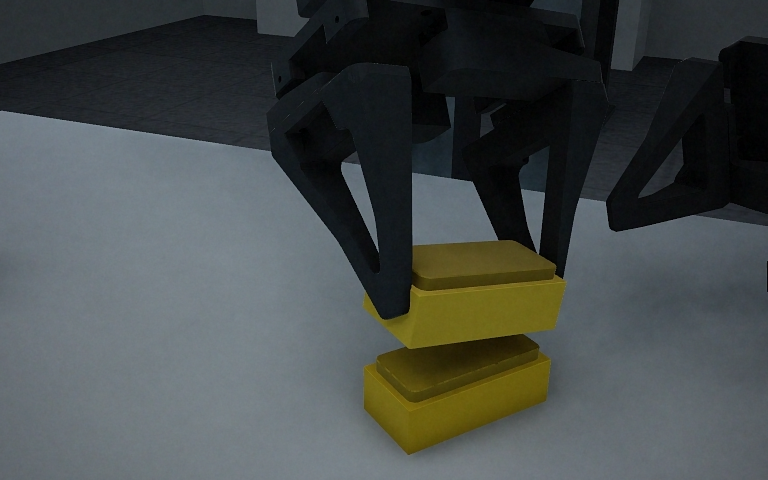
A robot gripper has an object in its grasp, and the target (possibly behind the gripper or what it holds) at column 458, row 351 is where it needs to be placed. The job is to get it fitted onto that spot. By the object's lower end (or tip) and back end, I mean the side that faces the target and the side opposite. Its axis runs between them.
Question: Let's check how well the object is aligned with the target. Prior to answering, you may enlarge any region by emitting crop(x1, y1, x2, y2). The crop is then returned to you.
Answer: crop(310, 140, 630, 460)
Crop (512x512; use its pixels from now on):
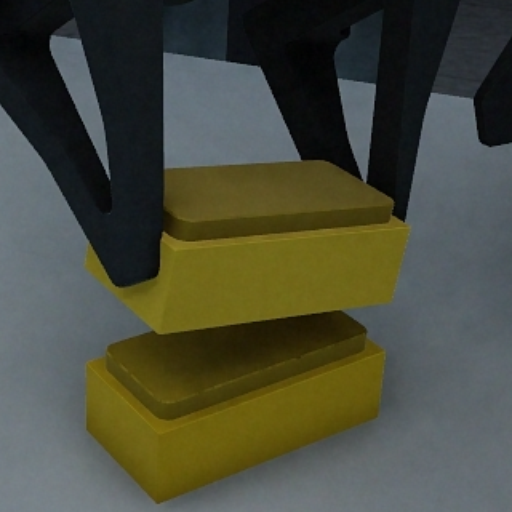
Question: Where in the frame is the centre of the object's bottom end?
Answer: (239, 285)
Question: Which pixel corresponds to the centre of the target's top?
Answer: (238, 338)
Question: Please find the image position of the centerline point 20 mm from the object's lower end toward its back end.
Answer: (257, 203)
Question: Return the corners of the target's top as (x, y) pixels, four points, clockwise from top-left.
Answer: (98, 345), (302, 281), (374, 331), (162, 406)
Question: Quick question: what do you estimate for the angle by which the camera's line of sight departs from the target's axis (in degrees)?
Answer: 58°
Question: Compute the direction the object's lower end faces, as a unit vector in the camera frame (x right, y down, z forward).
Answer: [-0.16, 0.93, 0.34]
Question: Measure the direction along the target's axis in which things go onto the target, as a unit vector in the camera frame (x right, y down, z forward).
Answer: [-0.01, 0.91, 0.42]
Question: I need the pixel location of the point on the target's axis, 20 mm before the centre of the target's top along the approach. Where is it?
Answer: (242, 263)
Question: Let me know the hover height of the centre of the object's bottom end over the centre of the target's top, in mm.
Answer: 16.3 mm
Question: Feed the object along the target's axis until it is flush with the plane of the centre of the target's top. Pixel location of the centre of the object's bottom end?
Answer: (236, 347)
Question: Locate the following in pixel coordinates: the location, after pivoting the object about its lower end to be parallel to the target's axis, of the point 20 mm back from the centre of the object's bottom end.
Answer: (244, 205)
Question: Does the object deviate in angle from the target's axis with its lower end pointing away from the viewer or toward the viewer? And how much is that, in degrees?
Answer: toward, 6°
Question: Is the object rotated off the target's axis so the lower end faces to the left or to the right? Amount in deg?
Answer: left, 8°
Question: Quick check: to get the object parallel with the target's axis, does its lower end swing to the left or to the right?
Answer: right
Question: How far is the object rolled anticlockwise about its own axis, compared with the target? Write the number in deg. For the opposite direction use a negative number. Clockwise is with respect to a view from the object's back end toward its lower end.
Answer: -1
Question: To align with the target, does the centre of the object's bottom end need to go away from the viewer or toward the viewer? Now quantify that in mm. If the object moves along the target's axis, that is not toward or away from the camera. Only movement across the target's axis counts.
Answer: away, 3.7 mm
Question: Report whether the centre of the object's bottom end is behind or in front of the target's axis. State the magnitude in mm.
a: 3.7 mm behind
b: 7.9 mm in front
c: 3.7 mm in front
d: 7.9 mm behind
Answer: c
